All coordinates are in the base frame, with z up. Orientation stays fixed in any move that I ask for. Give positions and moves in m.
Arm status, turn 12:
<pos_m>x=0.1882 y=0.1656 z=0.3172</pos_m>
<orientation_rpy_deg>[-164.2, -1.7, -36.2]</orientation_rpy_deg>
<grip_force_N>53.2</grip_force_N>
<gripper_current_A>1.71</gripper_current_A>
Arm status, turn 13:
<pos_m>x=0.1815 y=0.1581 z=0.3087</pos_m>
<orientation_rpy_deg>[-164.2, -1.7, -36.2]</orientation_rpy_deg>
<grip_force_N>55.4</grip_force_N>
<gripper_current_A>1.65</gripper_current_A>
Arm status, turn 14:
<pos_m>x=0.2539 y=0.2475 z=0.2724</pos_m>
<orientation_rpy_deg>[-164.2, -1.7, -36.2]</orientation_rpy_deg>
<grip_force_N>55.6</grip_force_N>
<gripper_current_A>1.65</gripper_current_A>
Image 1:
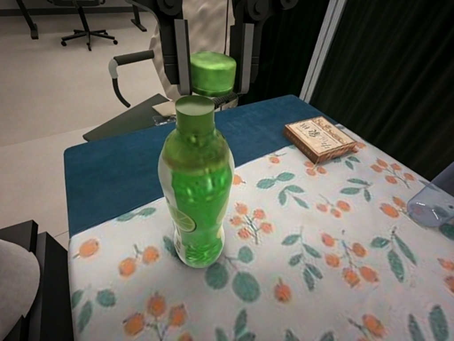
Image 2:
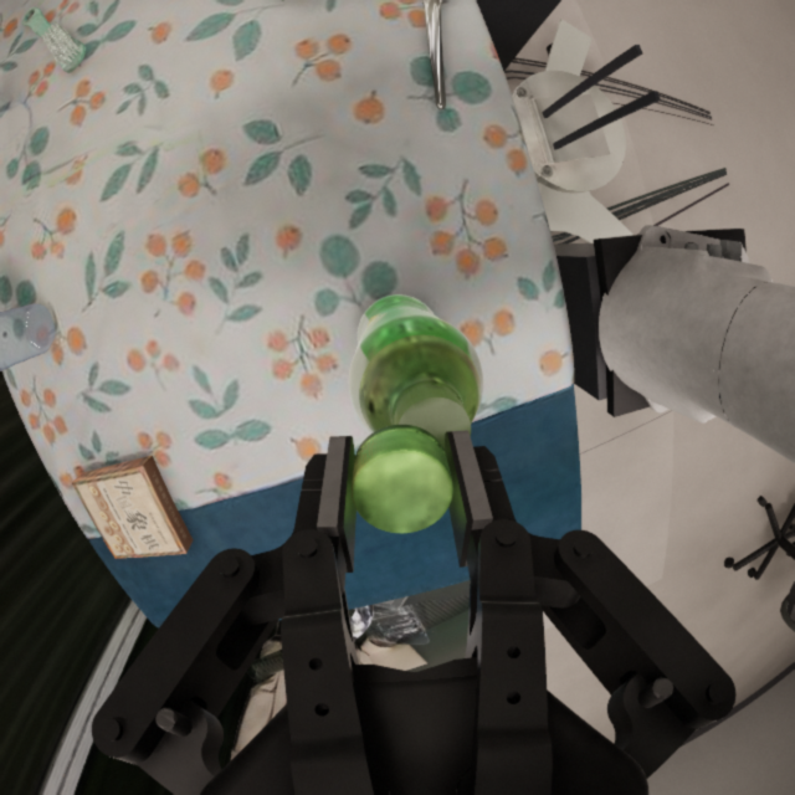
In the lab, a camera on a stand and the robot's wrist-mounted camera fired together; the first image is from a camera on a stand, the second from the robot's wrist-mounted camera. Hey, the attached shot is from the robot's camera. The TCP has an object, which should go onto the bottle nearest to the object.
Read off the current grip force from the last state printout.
55.6 N
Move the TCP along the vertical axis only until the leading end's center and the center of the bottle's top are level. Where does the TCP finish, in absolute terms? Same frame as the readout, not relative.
x=0.2539 y=0.2475 z=0.2649
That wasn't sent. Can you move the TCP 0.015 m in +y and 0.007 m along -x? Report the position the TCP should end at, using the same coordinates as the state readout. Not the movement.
x=0.2469 y=0.2625 z=0.2724
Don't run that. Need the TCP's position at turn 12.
x=0.1882 y=0.1656 z=0.3172
